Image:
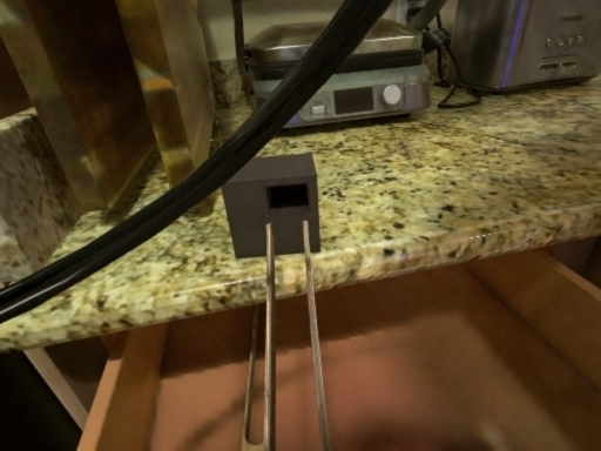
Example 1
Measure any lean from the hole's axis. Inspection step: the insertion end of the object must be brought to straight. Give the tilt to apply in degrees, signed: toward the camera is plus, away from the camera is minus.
-14.2°
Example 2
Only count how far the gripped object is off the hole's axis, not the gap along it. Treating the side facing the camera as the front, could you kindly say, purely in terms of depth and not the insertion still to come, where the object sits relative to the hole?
Behind it
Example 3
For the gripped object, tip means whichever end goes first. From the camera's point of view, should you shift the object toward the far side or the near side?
The near side
